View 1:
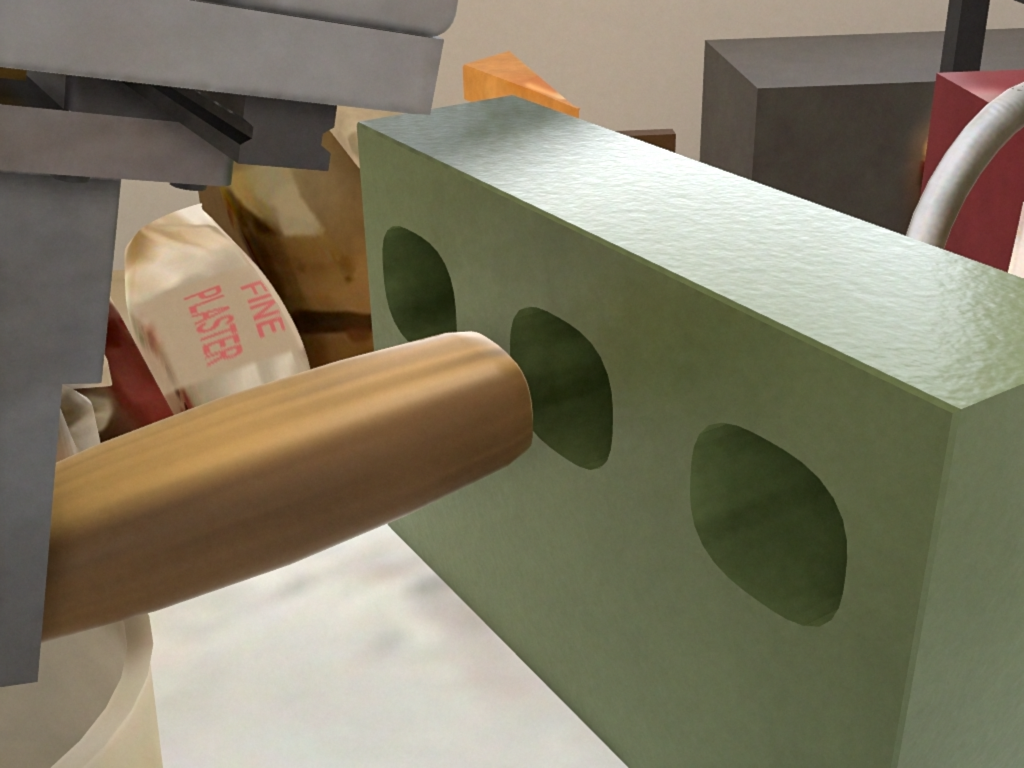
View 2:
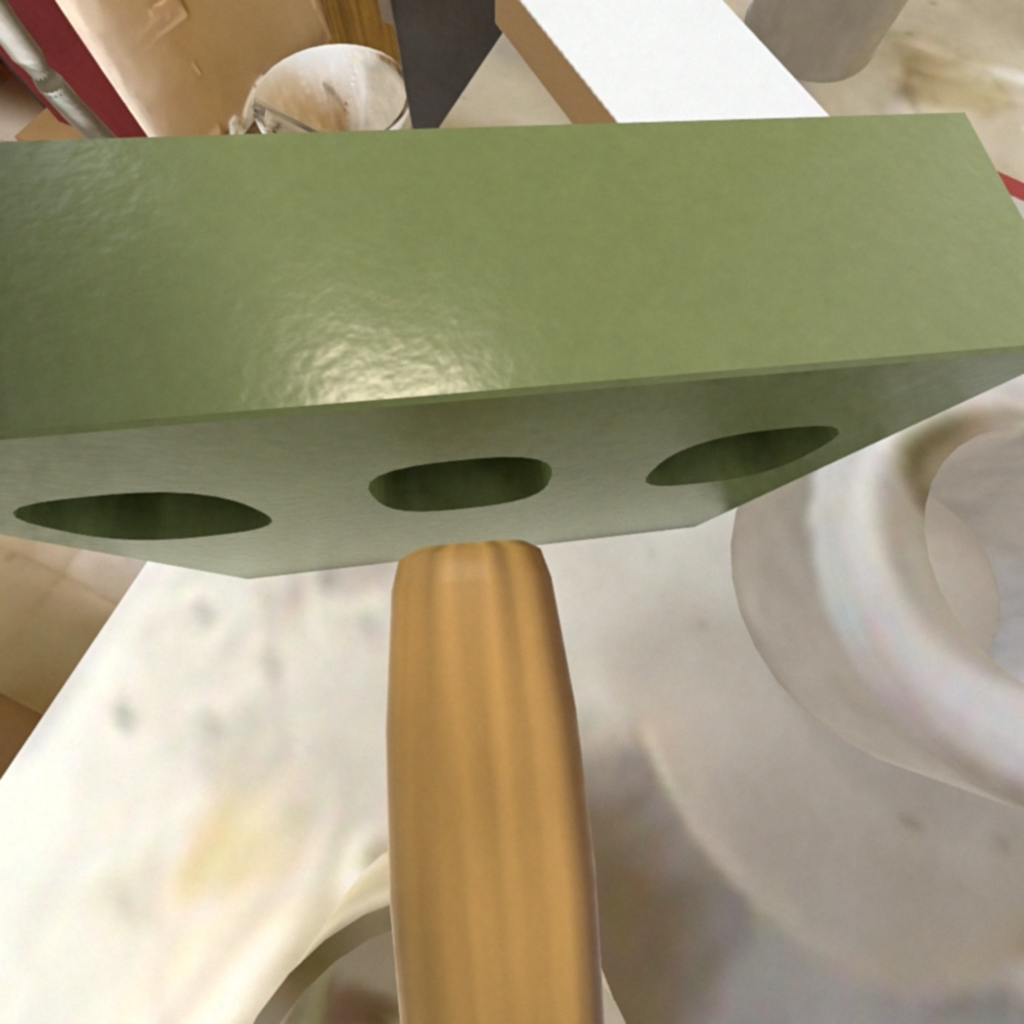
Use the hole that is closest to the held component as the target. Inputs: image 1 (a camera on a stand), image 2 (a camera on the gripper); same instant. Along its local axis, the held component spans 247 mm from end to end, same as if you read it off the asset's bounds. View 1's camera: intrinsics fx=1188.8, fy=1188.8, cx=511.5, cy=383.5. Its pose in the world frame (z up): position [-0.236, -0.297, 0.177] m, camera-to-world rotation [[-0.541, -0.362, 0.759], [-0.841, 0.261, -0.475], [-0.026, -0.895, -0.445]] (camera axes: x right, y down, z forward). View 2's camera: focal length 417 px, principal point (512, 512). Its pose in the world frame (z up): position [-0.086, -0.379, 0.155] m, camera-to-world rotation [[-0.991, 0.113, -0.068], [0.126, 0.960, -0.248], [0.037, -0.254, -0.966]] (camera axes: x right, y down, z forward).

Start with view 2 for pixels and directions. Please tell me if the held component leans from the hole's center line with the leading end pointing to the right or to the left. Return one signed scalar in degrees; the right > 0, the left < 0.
2

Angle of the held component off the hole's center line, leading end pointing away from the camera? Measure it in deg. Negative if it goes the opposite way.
-4

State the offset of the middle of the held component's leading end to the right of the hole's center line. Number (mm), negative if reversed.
0.2

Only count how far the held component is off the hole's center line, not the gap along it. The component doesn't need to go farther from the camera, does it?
Yes, it does.

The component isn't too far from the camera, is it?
No, it isn't.
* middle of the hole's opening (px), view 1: (558, 387)
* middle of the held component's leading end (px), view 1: (504, 388)
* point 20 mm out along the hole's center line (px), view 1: (460, 418)
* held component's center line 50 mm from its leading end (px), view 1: (221, 491)
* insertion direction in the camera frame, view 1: [0.84, -0.26, 0.47]
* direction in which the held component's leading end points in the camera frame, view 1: [0.85, -0.31, 0.42]
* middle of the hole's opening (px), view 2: (463, 488)
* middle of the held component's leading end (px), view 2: (470, 547)
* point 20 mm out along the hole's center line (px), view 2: (475, 602)
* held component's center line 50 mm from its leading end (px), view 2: (496, 896)
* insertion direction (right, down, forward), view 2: [-0.13, -0.96, 0.25]
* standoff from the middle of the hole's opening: 11.4 mm
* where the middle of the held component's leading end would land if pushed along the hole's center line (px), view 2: (464, 482)
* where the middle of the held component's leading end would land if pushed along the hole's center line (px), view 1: (559, 371)

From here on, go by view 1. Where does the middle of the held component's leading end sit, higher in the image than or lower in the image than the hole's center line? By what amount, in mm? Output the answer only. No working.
higher, 2.7 mm

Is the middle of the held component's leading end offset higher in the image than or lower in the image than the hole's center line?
higher

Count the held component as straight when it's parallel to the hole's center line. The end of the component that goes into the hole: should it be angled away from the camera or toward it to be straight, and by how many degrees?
Away from the camera, 4°

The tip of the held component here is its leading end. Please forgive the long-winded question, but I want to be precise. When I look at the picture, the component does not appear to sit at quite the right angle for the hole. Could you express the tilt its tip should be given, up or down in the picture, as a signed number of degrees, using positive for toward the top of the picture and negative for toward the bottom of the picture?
-3°

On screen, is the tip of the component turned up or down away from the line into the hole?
up
